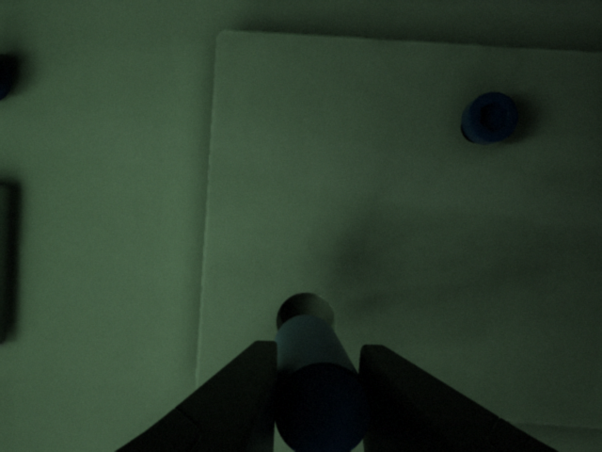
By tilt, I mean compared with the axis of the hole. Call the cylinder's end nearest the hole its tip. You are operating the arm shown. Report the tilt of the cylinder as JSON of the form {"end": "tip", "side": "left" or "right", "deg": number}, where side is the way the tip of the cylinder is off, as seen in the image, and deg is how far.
{"end": "tip", "side": "left", "deg": 5}
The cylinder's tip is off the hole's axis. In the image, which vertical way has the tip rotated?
Down
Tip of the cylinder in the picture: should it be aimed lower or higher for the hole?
higher
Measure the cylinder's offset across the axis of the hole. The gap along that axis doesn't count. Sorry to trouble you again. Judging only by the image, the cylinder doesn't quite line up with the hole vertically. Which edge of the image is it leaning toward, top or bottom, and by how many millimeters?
Bottom, 1.6 mm
